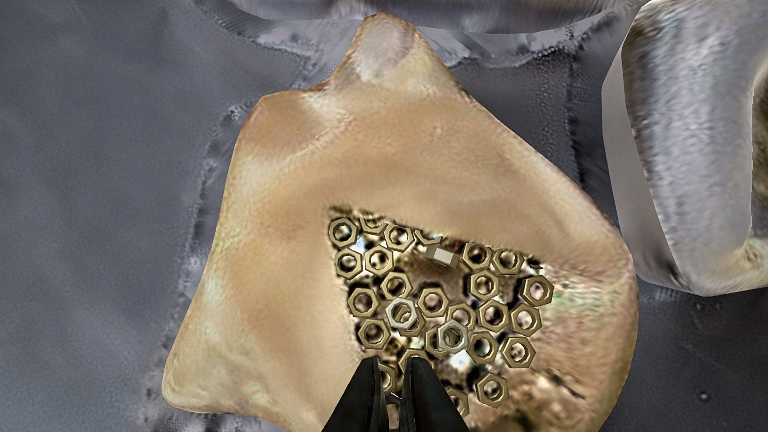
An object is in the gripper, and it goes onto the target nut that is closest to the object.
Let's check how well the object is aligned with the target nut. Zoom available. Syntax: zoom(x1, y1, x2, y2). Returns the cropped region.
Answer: zoom(310, 302, 440, 432)
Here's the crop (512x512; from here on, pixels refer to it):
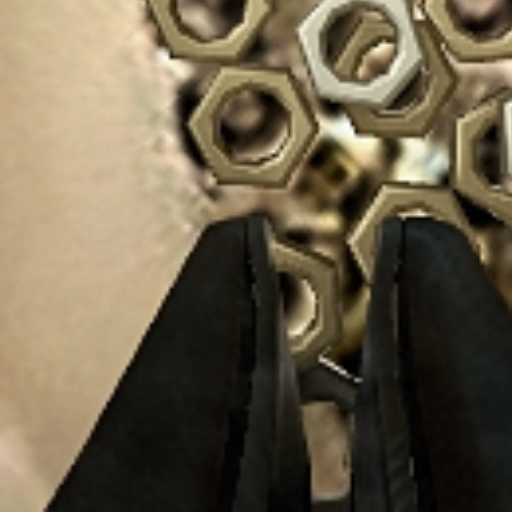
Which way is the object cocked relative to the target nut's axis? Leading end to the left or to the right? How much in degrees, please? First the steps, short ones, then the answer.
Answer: Leading end at (321, 445)
10 mm back along its center line: (320, 463)
If it were straight, that would be at (325, 491)
The difference has a component of 4.3 px to the left
At about 20.29 px/mm, that's 4.3 / 20.29 = 0.2 mm
Its back end leans asin(0.2 / 10) = 1° that way, so its leading end points to the right
Final answer: 1 deg right
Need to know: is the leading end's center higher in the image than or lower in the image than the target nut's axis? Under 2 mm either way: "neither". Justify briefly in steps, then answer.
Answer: Leading end at (321, 445), target nut at (415, 248)
Gap along the axis ≈ 21.7 mm
Pushed straight on, it lands at (315, 371)
Its miss has a component of 123.0 px toward the bottom of the picture
Scale that way ≈ 15.79 px/mm
Offset = 123.0 / 15.79 = 7.8 mm
Final answer: lower
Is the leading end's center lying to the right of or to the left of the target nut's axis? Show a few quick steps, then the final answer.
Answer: Leading end at (321, 445), target nut at (415, 248)
Gap along the axis ≈ 21.7 mm
Pushed straight on, it lands at (315, 371)
Its miss has a component of 101.0 px to the left
Scale that way ≈ 15.06 px/mm
Offset = 101.0 / 15.06 = 6.7 mm
Final answer: left
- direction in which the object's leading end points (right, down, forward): [0.02, 0.32, 0.95]
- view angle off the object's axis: 5 deg
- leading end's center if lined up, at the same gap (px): (442, 296)
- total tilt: 8 deg
